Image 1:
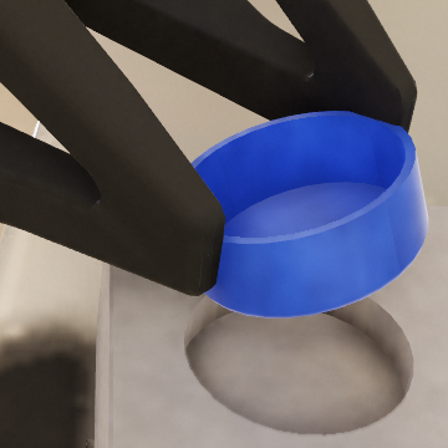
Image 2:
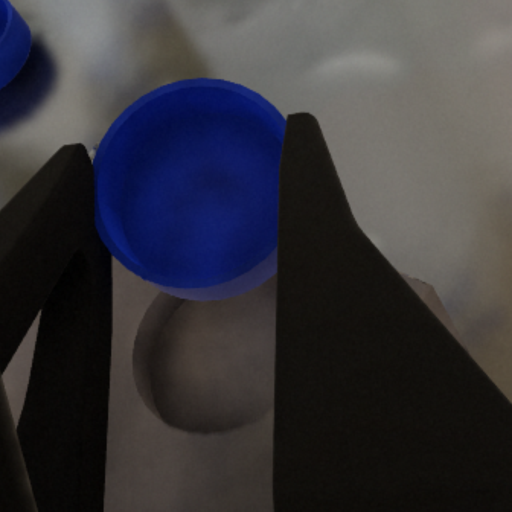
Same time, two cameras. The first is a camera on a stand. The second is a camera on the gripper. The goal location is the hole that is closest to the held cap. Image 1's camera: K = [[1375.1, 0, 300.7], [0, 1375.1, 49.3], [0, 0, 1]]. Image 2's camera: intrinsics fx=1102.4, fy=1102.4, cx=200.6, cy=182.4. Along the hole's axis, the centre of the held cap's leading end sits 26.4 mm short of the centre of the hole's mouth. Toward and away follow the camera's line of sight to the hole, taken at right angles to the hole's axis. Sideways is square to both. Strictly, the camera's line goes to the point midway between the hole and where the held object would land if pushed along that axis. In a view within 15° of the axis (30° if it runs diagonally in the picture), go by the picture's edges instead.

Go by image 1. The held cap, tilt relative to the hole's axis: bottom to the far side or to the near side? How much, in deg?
near side, 3°
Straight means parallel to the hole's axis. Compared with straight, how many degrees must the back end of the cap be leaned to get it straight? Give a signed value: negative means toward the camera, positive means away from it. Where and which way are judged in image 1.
-3°
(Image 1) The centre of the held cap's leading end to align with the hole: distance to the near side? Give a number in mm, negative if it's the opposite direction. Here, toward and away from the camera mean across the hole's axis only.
-12.0
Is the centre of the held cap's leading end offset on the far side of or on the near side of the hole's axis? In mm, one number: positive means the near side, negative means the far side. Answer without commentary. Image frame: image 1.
+12.0
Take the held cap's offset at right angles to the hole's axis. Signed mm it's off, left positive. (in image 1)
0.9 mm
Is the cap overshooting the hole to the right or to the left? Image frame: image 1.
left
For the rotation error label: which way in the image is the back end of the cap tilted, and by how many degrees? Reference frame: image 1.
Left, 22°
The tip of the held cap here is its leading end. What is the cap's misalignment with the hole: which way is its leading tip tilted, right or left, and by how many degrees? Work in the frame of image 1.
Right, 22 degrees
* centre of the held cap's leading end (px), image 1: [312, 249]
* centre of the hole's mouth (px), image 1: [299, 347]
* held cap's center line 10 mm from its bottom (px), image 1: [294, 179]
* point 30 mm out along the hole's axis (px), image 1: [334, 171]
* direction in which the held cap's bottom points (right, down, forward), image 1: [0.21, 0.89, 0.40]
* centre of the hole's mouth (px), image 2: [221, 338]
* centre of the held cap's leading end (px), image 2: [211, 202]
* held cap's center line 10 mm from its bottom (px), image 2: [195, 182]
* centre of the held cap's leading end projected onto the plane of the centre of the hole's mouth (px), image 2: [278, 289]
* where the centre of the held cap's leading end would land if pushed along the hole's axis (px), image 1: [280, 407]
